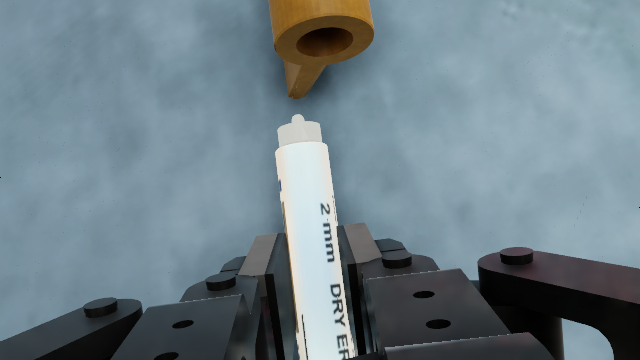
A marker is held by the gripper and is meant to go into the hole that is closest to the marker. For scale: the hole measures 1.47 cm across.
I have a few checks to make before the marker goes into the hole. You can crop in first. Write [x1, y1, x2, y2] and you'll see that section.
[120, 0, 470, 350]
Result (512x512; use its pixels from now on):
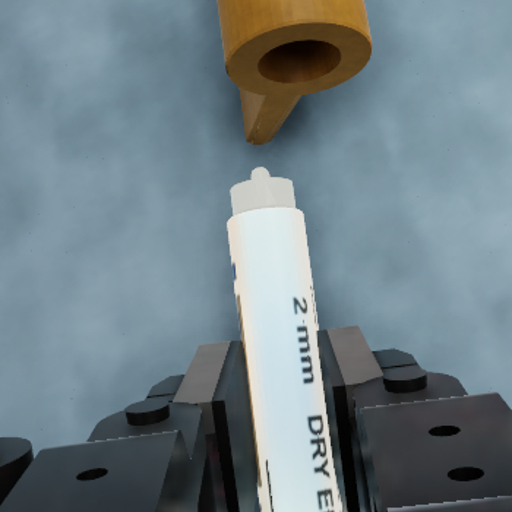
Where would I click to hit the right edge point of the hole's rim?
(341, 56)
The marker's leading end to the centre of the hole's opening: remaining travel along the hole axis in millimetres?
16.4 mm
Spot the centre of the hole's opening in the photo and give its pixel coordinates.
(299, 62)
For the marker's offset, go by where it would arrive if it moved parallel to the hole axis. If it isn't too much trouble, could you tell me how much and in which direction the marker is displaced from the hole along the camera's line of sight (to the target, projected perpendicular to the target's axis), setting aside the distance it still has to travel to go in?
4.3 mm away from the camera
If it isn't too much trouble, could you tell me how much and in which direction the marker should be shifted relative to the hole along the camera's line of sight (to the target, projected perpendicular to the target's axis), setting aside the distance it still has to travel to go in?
4.3 mm toward the camera
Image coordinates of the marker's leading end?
(259, 167)
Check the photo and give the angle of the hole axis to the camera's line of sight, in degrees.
61.6
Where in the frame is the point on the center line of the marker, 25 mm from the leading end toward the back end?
(276, 309)
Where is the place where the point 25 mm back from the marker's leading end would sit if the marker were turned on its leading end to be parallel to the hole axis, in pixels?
(278, 306)
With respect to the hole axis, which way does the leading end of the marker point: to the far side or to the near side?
near side
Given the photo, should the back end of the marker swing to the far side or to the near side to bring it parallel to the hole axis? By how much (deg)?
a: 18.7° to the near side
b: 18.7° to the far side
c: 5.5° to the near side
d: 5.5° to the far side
c
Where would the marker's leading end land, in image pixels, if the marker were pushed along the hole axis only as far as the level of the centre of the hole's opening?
(247, 82)
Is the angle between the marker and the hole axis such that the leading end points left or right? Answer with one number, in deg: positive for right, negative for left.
0.9
